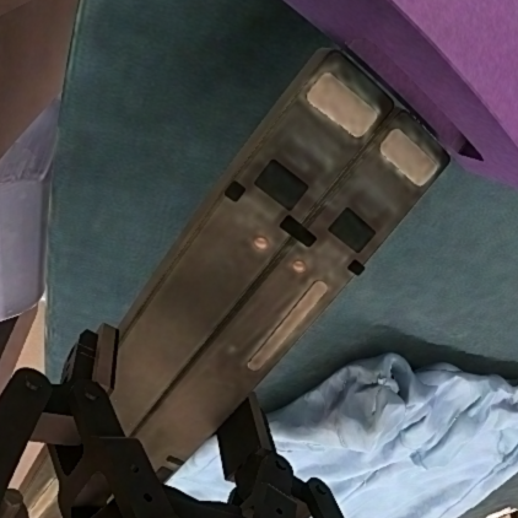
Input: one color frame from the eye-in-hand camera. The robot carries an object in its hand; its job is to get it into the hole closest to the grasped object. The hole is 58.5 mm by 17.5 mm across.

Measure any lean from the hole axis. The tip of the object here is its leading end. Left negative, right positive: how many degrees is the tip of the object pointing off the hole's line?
3°
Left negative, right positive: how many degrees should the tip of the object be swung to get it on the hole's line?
-3°
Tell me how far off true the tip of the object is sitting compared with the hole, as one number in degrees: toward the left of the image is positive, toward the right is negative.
-3°
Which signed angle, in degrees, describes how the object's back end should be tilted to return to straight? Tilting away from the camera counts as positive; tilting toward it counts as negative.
-8°
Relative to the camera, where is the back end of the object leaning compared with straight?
Away from the camera
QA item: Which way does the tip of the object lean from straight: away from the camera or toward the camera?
The tip leans 8° toward the camera.
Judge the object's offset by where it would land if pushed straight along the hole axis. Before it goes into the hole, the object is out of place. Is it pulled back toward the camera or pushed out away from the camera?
Pushed out
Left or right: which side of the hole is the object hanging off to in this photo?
left
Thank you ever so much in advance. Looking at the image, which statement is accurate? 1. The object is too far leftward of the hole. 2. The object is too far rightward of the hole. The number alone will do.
1
